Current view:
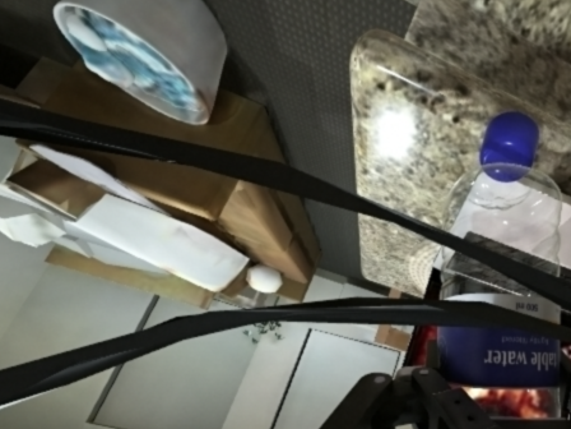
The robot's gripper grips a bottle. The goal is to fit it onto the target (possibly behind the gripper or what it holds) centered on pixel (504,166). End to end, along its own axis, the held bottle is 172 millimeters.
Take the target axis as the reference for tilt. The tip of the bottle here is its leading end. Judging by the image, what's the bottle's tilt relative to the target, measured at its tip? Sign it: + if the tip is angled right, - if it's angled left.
-12°
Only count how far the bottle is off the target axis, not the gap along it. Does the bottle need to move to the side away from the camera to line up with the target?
No
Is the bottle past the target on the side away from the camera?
Yes
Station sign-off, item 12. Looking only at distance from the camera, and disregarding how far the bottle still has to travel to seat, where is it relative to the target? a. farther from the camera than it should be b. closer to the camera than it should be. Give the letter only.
a
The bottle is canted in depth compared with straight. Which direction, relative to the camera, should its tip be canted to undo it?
Away from the camera
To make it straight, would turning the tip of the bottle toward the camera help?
No
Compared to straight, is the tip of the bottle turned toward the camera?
Yes
